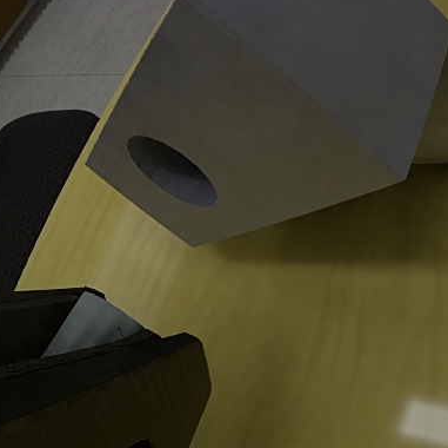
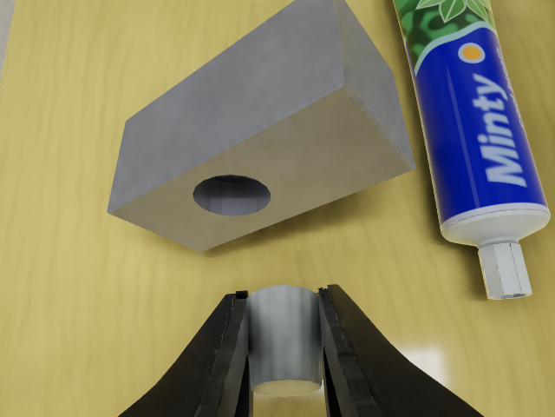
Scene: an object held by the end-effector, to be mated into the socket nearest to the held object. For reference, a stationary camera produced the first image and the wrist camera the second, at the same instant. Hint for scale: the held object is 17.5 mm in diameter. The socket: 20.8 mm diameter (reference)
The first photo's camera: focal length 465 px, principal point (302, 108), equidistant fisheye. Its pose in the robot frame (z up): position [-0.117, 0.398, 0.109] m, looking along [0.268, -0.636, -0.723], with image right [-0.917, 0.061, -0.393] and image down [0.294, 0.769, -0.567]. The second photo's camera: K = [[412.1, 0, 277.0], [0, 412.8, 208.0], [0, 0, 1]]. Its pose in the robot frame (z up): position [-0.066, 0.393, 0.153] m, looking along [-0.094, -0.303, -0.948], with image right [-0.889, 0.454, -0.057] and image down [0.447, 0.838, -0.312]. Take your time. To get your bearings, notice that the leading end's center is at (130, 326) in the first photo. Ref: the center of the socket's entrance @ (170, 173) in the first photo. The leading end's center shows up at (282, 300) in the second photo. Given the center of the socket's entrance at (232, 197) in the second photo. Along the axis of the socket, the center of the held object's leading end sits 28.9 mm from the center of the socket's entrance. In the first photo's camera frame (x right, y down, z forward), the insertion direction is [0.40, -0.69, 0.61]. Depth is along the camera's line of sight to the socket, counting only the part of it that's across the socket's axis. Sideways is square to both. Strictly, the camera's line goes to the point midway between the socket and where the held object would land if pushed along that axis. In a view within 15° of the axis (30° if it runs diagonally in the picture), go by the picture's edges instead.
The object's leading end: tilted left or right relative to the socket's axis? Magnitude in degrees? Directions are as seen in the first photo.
Right, 4°
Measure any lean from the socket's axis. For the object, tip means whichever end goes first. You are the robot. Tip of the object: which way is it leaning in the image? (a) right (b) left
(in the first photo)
a
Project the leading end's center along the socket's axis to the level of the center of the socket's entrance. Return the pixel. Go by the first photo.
(219, 183)
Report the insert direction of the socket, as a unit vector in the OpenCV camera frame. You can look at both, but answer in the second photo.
[-0.03, -0.86, 0.50]
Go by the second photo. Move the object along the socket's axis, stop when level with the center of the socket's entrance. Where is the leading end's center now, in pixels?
(278, 194)
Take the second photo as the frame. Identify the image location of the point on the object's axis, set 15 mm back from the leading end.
(285, 367)
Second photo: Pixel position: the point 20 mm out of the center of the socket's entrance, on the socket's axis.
(229, 267)
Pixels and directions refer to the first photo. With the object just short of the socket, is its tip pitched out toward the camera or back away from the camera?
Back away from the camera
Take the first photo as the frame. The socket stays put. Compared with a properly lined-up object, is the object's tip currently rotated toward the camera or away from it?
The tip is rotated 5° away from the camera.
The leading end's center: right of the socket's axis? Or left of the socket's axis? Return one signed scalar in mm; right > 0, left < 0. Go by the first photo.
+8.4
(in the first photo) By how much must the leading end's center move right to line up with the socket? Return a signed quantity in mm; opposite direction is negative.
-8.4
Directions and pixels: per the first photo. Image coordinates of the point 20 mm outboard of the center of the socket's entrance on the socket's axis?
(112, 258)
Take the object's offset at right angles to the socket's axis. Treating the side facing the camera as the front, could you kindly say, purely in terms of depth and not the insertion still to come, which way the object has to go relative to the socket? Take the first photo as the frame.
Toward the back
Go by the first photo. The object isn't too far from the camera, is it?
No, it isn't.
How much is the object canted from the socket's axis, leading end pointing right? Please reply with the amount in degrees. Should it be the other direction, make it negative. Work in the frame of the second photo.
0
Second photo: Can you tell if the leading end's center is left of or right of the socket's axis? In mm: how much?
Right, 12.4 mm
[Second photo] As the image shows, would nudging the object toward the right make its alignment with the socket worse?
Yes
